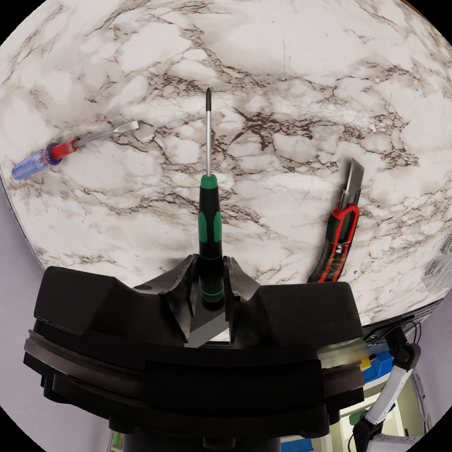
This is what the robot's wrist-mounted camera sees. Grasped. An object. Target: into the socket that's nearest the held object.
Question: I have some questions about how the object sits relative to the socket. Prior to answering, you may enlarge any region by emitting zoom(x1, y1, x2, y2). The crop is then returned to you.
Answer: zoom(160, 220, 260, 320)
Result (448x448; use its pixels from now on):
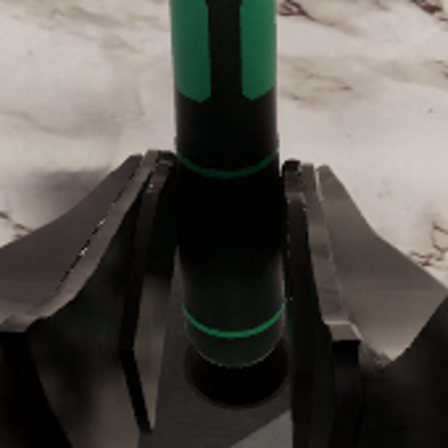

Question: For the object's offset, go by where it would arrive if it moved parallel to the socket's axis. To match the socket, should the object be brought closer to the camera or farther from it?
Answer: Farther

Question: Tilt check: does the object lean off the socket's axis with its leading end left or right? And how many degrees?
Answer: Left, 1 deg

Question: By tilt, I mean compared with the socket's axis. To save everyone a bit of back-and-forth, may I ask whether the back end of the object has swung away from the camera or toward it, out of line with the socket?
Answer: Away
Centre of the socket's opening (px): (238, 363)
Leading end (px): (234, 336)
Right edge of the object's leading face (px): (278, 333)
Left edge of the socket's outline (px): (188, 366)
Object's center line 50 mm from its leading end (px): (226, 133)
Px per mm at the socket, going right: 4.9
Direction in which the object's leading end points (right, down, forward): [-0.02, 0.85, 0.52]
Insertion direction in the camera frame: [-0.01, 0.82, 0.57]
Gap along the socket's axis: 1.21 cm
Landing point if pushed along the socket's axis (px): (237, 370)
